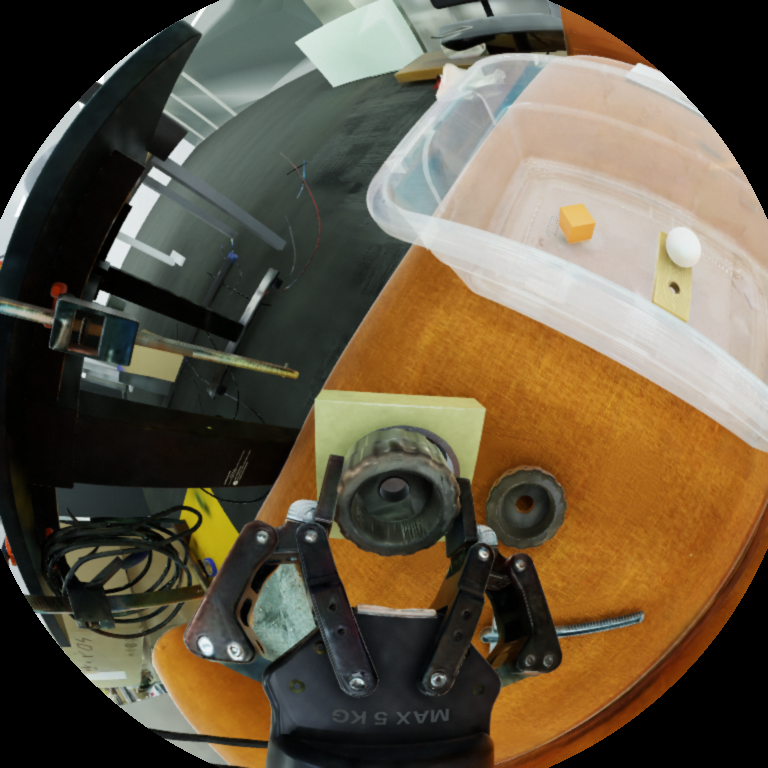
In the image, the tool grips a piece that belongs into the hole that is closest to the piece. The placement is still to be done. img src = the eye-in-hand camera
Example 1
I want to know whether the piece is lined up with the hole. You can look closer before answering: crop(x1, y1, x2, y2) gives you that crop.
crop(310, 340, 520, 550)
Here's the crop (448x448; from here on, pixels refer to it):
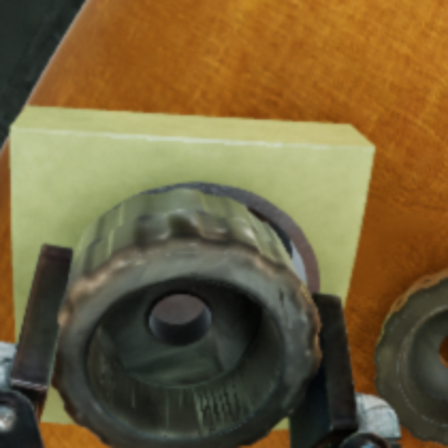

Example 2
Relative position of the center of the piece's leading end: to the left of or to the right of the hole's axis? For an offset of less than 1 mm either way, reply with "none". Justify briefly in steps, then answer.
Leading end at (177, 299), hole at (192, 302)
Gap along the axis ≈ 11.6 mm
Pushed straight in, it lands at (175, 277)
Its miss has a component of 14.4 px left
Scale that way ≈ 3.67 px/mm
Offset = 14.4 / 3.67 = 3.9 mm
Answer: Left

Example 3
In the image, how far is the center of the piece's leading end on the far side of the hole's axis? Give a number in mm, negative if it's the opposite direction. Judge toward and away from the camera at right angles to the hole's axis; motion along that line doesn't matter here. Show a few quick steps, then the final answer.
Leading end at (177, 299), hole at (192, 302)
Gap along the axis ≈ 11.6 mm
Pushed straight in, it lands at (175, 277)
Its miss has a component of 27.2 px to the near side
Scale that way ≈ 3.08 px/mm
Offset = 27.2 / 3.08 = 8.8 mm
Answer: -8.8

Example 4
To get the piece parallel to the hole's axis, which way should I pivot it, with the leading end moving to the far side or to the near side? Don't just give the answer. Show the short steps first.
Leading end at (177, 299)
30 mm back along its center line: (186, 365)
If it were straight, that would be at (183, 372)
The difference has a component of 6.9 px to the near side
At about 3.6 px/mm, that's 6.9 / 3.6 = 1.9 mm
Its tail end leans asin(1.9 / 30) = 4° that way, so its leading end points to the far side
Answer: Near side

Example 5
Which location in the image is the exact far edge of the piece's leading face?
(187, 392)

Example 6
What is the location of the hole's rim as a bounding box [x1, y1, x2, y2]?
[76, 196, 306, 389]

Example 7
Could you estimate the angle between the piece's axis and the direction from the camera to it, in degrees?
28°

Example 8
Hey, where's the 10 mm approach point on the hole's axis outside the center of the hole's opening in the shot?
(195, 322)
